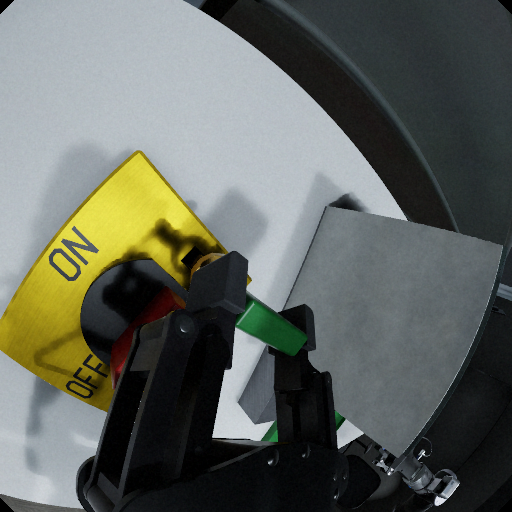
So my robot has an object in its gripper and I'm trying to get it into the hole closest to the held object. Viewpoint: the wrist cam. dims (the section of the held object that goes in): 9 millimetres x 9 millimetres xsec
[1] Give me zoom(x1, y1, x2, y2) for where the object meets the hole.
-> zoom(130, 210, 230, 310)
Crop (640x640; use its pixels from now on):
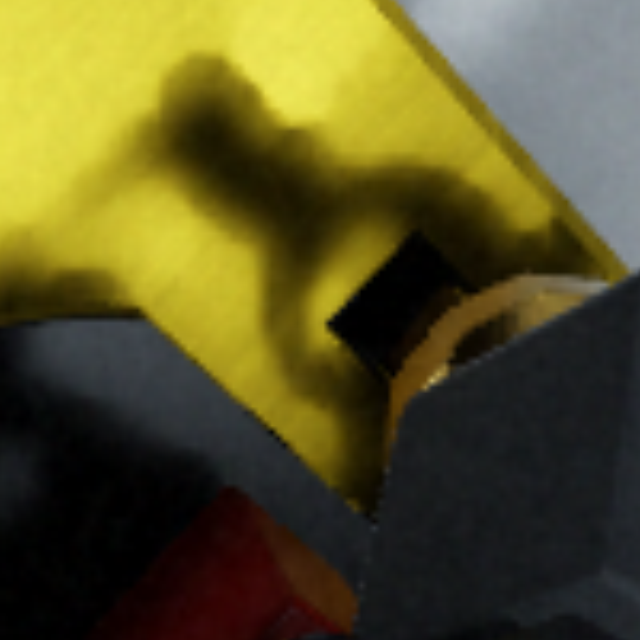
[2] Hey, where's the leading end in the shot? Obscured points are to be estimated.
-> (441,341)
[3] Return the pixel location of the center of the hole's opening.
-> (412,319)
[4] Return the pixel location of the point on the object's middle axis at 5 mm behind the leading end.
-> (460,359)
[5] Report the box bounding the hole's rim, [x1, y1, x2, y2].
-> [331, 236, 491, 400]
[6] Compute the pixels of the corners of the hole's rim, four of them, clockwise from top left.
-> (416,236), (491,315), (409,400), (331,323)
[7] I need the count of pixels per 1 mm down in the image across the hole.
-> 10.7
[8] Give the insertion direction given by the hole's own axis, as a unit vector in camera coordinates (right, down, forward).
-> [-0.53, -0.26, 0.81]
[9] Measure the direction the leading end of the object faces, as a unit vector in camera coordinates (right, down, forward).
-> [-0.52, -0.27, 0.81]
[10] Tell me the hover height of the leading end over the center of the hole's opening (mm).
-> 1 mm
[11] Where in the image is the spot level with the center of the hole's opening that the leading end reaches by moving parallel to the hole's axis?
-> (438,339)
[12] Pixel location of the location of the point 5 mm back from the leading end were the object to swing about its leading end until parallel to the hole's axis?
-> (460,358)
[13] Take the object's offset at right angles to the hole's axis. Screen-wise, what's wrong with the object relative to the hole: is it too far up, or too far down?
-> It's too far down on the screen.
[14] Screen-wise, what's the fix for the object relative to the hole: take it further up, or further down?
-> Take it further up on the screen.
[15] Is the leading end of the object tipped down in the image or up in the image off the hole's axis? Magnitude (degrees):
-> 0°
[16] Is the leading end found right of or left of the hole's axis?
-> Right
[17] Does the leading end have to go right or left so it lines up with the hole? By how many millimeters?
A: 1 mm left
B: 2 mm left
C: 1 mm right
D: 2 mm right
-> B
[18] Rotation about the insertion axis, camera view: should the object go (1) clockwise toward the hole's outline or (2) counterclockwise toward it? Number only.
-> 1
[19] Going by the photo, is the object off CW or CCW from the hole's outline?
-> It's off 8° CCW.
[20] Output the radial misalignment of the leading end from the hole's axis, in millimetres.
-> 3 mm
